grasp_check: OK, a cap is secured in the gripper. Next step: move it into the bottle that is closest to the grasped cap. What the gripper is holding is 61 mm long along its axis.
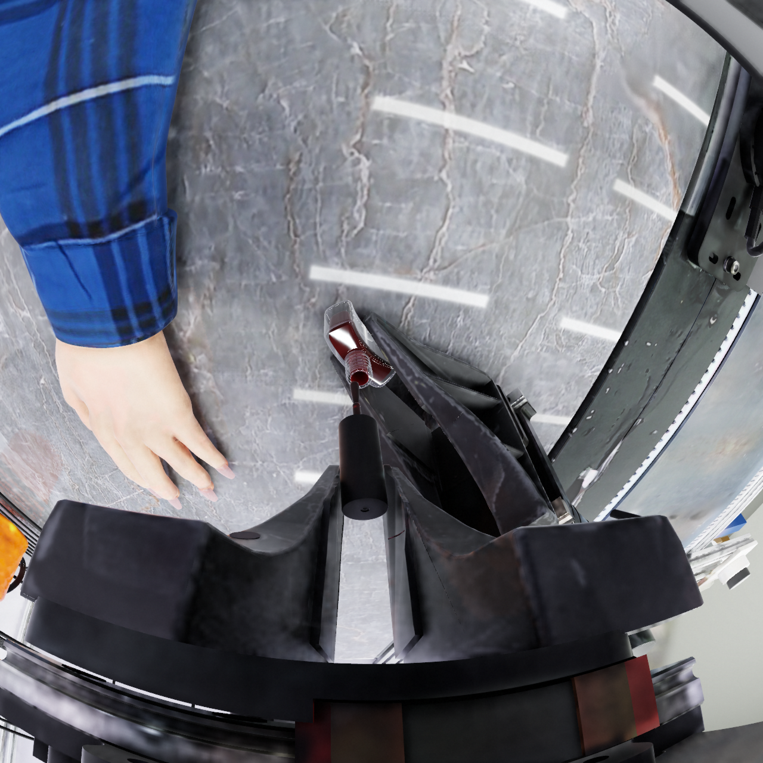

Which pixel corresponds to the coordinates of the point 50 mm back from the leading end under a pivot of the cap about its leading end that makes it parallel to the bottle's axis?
[360, 473]

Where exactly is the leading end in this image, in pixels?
[354, 383]

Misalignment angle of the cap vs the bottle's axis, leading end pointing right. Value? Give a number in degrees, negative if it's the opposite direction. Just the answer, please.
0

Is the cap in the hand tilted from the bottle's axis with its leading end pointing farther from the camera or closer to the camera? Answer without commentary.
closer

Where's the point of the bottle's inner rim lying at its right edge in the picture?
[368, 378]

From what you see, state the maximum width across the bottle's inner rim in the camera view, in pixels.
17 px

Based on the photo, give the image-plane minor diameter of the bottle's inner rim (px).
14 px

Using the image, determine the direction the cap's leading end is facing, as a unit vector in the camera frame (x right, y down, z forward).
[-0.10, -0.66, 0.74]

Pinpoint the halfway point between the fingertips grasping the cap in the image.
[363, 462]

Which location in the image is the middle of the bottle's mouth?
[359, 378]

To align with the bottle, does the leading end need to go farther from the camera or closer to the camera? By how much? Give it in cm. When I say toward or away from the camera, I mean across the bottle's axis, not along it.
0.00 cm

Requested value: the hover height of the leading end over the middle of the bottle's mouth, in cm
0.32 cm

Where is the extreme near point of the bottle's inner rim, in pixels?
[359, 371]

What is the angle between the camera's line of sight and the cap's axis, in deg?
42 deg

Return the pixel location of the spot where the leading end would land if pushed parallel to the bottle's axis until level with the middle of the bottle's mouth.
[353, 379]

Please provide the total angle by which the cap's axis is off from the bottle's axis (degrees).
6 deg
